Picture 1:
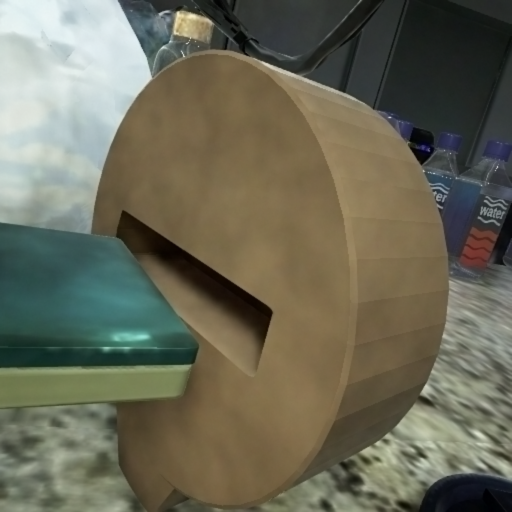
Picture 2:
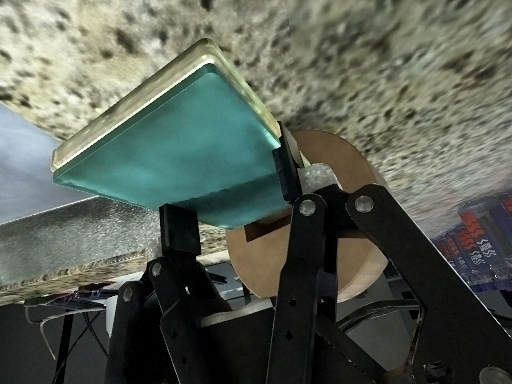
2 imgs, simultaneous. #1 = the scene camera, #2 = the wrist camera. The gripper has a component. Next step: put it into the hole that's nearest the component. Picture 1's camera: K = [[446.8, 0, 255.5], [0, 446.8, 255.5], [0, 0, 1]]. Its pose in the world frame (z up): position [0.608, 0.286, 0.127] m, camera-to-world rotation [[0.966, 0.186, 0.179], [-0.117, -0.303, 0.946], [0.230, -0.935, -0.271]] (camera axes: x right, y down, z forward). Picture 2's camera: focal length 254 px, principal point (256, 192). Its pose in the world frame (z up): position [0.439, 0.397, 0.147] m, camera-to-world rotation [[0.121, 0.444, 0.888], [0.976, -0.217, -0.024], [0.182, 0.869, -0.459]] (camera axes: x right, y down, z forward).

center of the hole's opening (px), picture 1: (174, 277)
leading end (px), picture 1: (146, 299)
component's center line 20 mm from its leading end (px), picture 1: (70, 294)
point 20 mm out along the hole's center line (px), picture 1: (109, 281)
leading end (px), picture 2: (272, 205)
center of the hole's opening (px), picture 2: (285, 212)
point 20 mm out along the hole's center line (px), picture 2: (268, 206)
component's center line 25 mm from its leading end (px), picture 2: (255, 195)
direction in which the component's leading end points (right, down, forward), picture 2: [0.47, 0.27, 0.84]
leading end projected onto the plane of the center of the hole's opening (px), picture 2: (280, 208)
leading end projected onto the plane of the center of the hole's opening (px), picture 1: (177, 296)
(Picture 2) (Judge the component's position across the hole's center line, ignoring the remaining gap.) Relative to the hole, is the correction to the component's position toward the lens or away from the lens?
Toward the lens
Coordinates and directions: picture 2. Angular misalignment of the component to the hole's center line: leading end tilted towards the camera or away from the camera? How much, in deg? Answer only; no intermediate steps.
11 degrees away
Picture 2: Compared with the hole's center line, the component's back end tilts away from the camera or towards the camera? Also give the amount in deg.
11 degrees towards
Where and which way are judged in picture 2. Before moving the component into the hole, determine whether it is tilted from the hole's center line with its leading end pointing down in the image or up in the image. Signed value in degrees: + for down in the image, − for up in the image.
4
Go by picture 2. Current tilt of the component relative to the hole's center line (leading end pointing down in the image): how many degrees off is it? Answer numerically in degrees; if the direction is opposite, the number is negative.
4
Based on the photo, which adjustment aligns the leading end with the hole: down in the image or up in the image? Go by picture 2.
down
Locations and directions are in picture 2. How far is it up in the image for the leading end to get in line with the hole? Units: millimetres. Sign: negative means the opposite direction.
-1.6
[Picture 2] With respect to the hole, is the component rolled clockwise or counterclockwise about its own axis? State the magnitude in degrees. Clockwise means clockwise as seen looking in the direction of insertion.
1 degree counterclockwise
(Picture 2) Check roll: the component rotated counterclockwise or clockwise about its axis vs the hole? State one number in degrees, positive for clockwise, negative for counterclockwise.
-1
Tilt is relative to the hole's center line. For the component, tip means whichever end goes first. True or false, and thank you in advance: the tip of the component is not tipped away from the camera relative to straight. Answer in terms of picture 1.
True
